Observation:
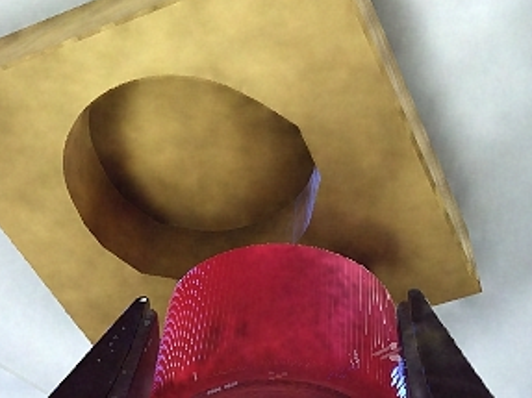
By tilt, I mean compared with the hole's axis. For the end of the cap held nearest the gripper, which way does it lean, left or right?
right

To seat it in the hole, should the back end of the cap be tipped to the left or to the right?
left

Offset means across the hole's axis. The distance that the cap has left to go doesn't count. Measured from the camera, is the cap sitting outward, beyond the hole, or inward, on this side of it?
Outward

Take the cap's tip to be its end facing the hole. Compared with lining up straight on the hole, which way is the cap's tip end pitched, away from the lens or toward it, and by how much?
Toward the lens, 7°

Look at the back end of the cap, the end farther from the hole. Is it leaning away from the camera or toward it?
Away

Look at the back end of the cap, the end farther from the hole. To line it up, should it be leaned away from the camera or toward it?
Toward it

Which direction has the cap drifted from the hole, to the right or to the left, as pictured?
It has drifted to the right.

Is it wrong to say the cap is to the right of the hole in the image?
No
